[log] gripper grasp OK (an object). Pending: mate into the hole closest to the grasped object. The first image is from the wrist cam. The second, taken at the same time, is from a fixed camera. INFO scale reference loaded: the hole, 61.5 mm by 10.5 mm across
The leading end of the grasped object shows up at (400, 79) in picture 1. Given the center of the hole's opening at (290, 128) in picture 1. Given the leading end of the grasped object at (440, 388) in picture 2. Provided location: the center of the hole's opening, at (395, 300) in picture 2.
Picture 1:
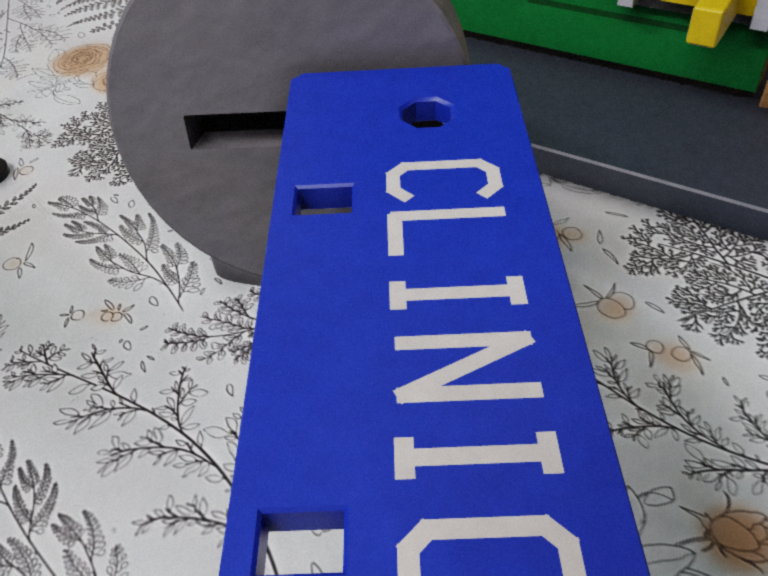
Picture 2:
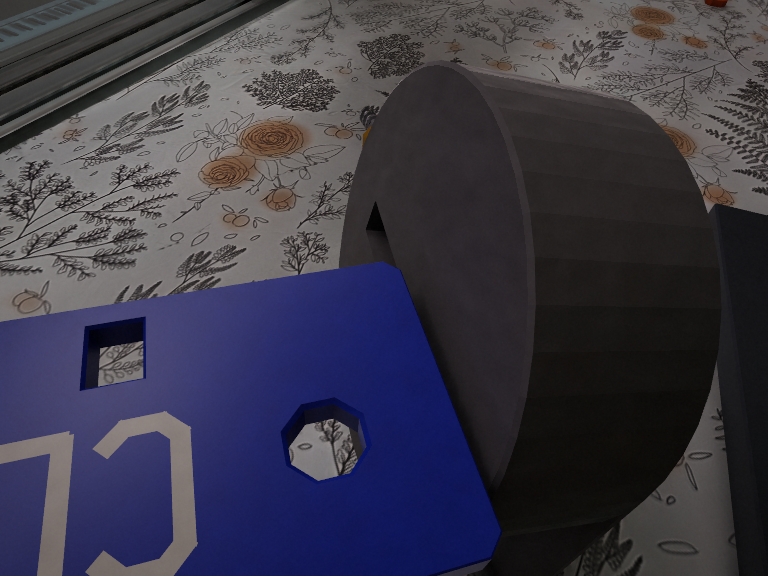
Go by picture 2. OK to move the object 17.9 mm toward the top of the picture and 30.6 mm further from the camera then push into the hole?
Not yet. Swing the object's tail end 10 degrees toward the top of the picture and 8 degrees nearer to the camera, pivoting on its leading end. Then make that move, and guide it straight in.
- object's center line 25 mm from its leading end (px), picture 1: (403, 132)
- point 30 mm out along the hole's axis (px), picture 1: (270, 171)
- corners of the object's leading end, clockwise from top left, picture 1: (297, 73), (503, 62), (501, 86), (300, 96)
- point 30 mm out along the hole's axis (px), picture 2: (268, 297)
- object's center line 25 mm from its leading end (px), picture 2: (301, 418)
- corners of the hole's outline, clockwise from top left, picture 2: (375, 200), (439, 402), (421, 428), (365, 229)
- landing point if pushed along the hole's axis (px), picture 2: (458, 387)
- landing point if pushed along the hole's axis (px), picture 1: (400, 75)
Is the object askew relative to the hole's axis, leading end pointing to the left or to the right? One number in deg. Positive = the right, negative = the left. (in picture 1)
-8
